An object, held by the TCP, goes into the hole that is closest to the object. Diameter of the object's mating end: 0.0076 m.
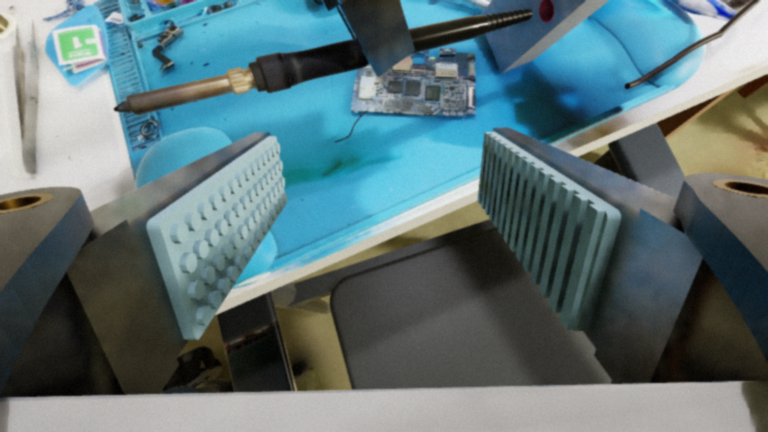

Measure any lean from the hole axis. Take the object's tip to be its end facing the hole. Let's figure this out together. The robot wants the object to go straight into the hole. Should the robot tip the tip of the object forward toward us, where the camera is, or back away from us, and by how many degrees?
Forward toward us, 6.5 degrees.
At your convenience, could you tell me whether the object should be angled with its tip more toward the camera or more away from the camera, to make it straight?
Toward
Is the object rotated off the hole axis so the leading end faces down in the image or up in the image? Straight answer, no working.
down
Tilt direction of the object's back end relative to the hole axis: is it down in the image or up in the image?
up
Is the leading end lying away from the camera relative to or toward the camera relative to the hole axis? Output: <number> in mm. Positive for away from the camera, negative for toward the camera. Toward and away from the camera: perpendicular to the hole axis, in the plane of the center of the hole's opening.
6.9
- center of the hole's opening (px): [546, 10]
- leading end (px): [529, 14]
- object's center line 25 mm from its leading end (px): [496, 21]
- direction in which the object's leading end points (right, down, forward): [0.90, -0.34, 0.28]
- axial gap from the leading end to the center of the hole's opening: 6.4 mm
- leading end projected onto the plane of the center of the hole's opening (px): [538, 10]
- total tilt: 8.7°
